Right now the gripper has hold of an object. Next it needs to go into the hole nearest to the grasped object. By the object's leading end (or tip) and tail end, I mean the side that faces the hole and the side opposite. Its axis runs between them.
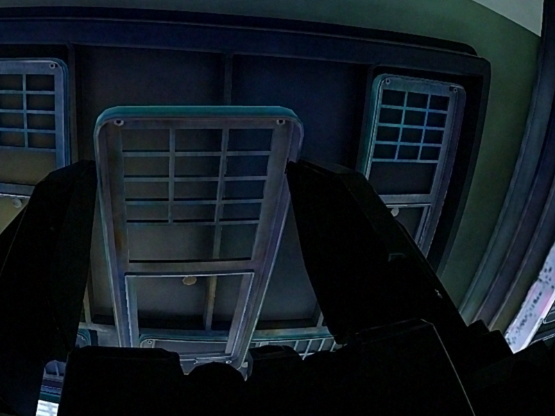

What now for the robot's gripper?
Swing the object's tail end 3 degrees to the left and 13 degrees toward the viewer, pivoting on its leading end. Shift the object 17.0 mm to the left and 7.8 mm toward the viewer. Then slide it straight in.
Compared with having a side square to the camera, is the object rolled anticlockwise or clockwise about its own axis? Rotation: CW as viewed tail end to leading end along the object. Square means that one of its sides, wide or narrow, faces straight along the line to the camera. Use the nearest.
Clockwise
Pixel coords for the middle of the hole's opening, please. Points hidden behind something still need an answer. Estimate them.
[148, 210]
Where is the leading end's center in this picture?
[189, 273]
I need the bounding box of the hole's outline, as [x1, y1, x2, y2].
[73, 44, 226, 331]
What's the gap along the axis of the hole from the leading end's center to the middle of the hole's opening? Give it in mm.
34.9 mm
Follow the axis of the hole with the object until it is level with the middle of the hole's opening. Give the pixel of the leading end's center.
[186, 227]
